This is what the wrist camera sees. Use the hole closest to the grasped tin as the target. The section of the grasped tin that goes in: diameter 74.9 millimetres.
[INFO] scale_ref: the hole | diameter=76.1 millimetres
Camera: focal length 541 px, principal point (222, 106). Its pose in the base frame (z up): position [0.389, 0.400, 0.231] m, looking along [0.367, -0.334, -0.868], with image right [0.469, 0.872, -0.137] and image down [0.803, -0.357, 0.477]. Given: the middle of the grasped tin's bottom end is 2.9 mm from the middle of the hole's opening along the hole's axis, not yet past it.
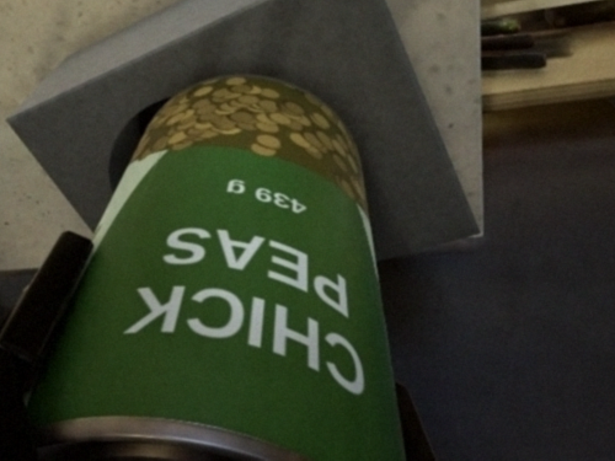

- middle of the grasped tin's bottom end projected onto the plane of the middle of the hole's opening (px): (248, 167)
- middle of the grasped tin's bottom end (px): (248, 172)
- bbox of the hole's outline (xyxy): [109, 93, 319, 266]
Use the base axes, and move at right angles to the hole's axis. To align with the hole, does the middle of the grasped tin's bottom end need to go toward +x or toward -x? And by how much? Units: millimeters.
+x, 2.6 mm
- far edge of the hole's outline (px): (197, 263)
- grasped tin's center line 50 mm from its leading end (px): (230, 284)
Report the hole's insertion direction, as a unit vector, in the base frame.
[0.00, 0.00, -1.00]
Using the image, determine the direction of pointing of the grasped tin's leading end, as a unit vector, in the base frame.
[0.00, 0.00, -1.00]
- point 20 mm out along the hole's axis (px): (202, 224)
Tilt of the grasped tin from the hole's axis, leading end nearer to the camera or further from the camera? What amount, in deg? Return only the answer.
nearer, 0.1 deg
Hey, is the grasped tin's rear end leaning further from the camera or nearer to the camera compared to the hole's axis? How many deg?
further, 0.1 deg
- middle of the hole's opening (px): (212, 187)
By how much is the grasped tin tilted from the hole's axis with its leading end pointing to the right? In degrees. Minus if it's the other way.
-0.1
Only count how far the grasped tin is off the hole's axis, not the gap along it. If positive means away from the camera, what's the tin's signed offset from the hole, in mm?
-11.9 mm
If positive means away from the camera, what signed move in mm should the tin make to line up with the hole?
+11.9 mm
